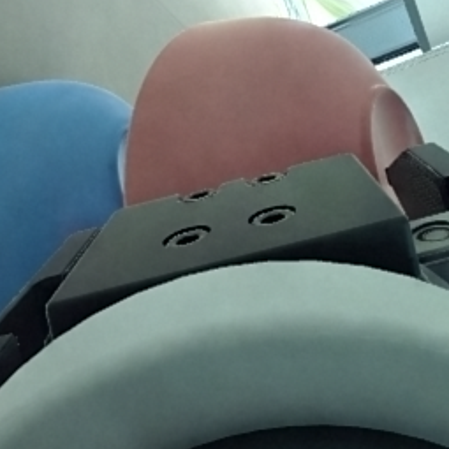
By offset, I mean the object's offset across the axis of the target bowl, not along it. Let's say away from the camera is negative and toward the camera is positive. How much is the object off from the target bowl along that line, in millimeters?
+25.1 mm
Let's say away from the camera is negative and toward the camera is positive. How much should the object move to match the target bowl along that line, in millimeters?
-25.1 mm
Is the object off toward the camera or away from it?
toward
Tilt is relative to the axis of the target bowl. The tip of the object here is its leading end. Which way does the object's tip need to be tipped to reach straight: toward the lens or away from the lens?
Toward the lens, by 16.2°.
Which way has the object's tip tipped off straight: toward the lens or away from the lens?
Away from the lens, by 16.2°.
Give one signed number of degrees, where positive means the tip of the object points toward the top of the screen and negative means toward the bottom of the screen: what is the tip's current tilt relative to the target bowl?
6.7
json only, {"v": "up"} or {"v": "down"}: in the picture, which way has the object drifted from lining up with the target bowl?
{"v": "down"}
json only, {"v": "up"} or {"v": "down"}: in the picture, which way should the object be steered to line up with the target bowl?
{"v": "up"}
